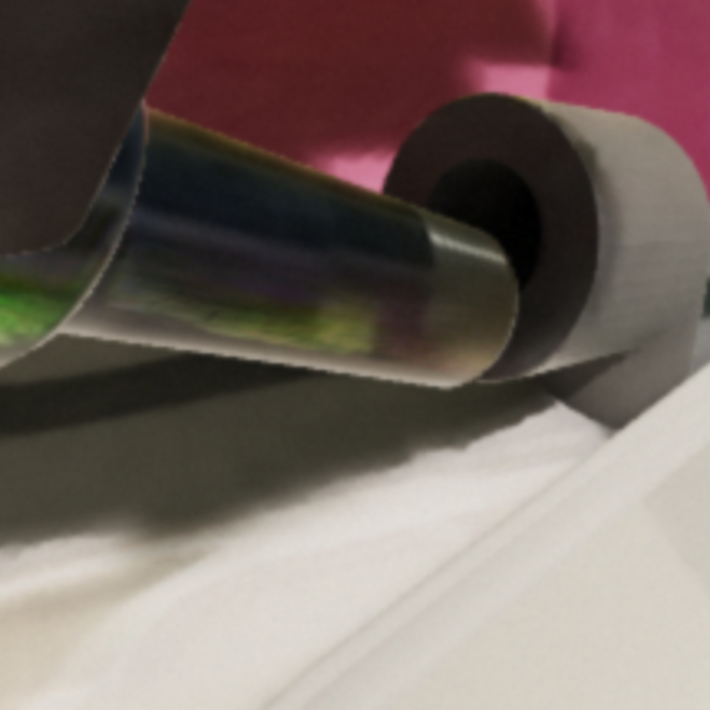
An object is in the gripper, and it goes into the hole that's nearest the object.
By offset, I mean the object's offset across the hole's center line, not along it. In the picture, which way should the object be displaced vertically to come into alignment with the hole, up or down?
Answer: Up
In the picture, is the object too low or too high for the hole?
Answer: It's too low in the picture.
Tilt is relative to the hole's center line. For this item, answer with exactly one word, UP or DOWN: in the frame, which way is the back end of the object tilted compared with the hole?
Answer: UP
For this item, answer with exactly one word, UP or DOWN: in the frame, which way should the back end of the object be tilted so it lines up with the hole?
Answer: DOWN
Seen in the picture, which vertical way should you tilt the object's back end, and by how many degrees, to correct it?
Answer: Down, 14°
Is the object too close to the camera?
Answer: Yes.
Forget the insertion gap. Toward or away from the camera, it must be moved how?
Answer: Away from the camera
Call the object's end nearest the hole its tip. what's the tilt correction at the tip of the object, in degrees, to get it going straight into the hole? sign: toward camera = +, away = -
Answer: -2°
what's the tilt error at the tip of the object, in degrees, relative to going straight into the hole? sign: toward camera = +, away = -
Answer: +2°
